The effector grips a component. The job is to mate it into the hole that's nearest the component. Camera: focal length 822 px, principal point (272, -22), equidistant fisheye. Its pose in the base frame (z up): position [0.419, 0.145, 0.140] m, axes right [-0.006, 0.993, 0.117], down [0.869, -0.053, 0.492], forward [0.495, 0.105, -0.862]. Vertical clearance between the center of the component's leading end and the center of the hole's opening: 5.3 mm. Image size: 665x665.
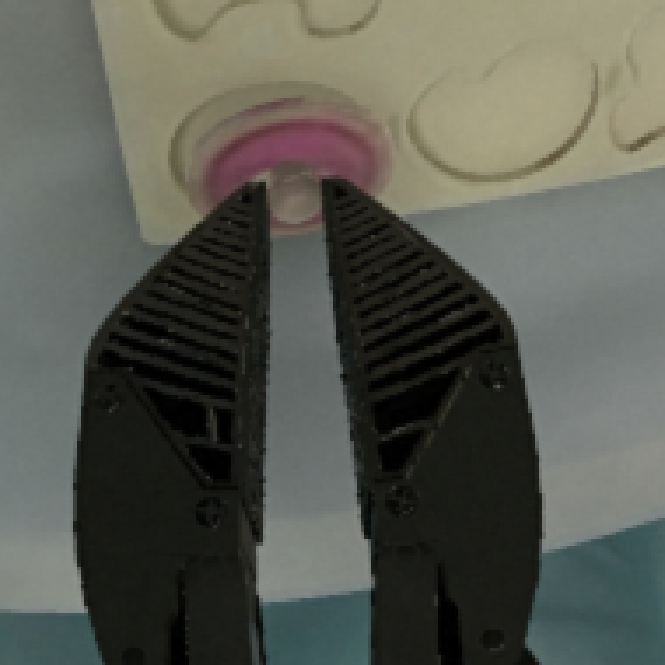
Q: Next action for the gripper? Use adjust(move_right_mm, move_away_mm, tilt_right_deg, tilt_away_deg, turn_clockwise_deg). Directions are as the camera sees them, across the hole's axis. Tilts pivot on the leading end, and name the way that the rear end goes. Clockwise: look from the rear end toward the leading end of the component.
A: adjust(-3.3, -0.1, -1, -3, 0)
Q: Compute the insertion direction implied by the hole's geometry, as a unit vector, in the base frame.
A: [0.00, 0.00, -1.00]
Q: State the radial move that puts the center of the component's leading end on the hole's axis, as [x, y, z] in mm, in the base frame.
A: [0.4, -3.3, 0.0]
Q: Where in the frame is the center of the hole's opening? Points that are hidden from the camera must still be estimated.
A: (272, 154)
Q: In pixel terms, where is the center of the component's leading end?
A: (291, 168)
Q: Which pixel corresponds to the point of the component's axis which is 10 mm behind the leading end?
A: (298, 202)
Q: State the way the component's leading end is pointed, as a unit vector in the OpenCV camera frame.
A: [-0.15, -0.54, 0.83]
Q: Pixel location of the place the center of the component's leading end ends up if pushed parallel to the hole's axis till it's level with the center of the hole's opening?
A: (287, 151)
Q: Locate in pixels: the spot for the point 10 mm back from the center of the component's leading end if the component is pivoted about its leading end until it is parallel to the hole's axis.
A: (297, 200)
